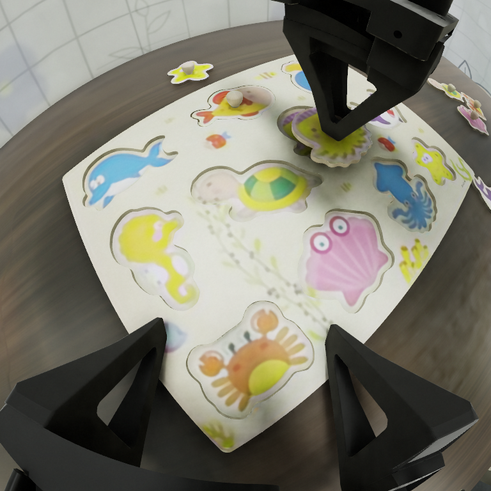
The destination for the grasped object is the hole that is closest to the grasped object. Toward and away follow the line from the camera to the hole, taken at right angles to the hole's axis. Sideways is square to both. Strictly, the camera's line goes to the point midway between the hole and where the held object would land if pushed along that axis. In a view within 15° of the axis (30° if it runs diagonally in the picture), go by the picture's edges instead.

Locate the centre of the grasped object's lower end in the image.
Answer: (332, 135)

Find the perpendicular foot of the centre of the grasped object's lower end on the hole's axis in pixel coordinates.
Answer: (319, 122)

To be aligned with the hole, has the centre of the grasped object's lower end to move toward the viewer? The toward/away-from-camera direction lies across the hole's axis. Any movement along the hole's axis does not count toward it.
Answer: no

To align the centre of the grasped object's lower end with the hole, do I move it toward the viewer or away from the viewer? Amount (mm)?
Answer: 9 mm away

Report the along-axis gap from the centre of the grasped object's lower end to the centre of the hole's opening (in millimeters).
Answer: 8

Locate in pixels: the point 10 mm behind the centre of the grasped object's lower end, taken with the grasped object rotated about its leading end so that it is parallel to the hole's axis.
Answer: (336, 125)

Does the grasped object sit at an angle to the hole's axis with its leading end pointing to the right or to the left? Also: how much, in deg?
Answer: 4° right

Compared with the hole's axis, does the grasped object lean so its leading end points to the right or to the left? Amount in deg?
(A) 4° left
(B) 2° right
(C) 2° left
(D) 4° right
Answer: D

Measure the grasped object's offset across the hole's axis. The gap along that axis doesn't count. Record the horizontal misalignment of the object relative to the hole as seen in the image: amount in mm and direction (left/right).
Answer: 12 mm right

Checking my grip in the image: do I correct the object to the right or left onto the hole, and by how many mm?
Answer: Left, 12 mm

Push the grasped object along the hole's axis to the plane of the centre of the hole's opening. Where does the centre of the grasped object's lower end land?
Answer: (329, 143)

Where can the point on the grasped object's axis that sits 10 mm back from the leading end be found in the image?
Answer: (335, 125)

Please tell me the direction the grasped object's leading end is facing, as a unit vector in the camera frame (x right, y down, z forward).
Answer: [0.08, 0.37, 0.92]

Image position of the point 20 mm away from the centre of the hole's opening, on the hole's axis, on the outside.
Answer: (322, 110)

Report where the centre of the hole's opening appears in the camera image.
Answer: (316, 130)

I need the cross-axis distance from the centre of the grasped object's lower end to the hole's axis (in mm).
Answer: 15
